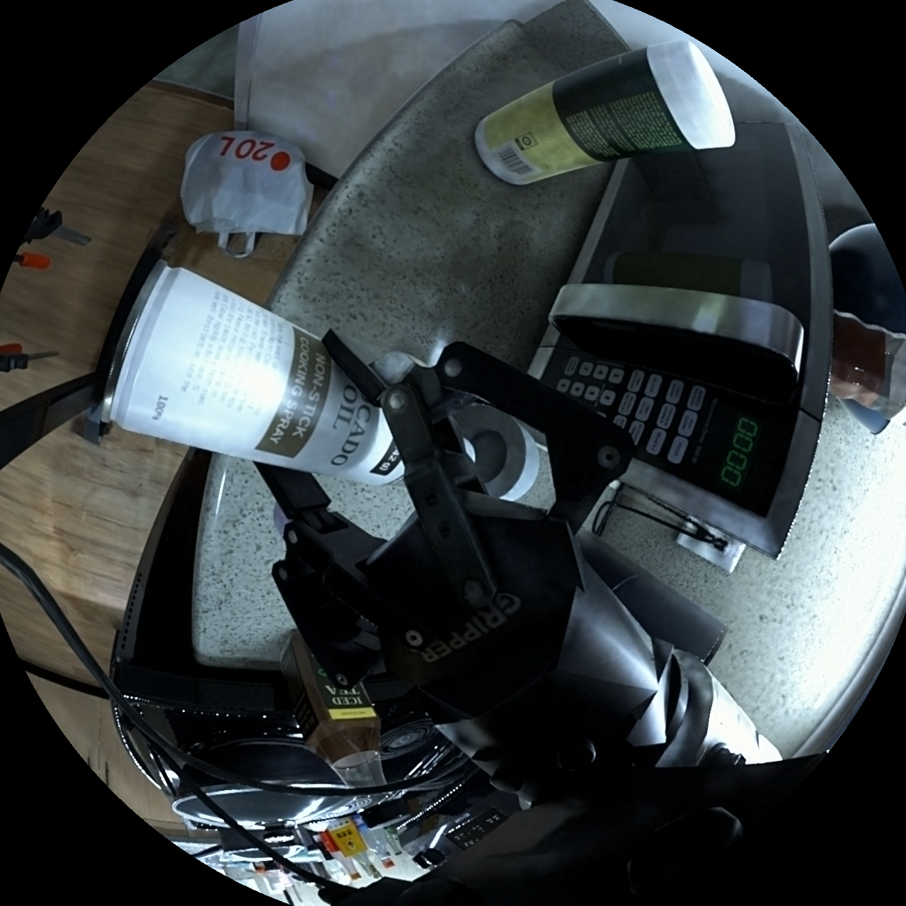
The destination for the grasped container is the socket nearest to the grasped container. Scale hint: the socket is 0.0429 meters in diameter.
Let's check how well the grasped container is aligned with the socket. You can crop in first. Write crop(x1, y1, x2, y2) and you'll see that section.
crop(240, 250, 590, 600)
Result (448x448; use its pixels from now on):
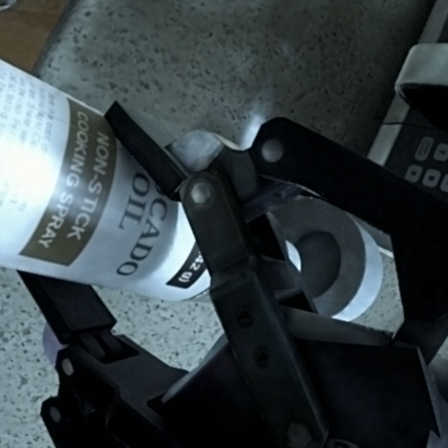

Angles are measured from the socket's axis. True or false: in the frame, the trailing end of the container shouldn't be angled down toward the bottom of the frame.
False

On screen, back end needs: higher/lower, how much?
Lower, 2°
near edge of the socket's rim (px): [339, 272]
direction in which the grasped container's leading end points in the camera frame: [0.51, 0.20, 0.84]

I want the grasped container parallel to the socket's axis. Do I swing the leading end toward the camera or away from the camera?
away

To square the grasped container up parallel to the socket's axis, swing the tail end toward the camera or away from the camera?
toward
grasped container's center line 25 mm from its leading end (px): [249, 258]
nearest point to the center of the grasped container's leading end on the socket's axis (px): [296, 258]

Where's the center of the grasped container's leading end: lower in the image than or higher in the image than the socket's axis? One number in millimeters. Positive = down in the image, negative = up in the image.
8.3
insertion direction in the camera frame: [0.42, 0.14, 0.89]
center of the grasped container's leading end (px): [275, 267]
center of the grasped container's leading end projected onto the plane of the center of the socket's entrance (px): [282, 269]
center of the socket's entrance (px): [302, 260]

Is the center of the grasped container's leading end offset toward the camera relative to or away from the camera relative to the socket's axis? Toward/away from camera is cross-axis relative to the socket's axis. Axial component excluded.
away
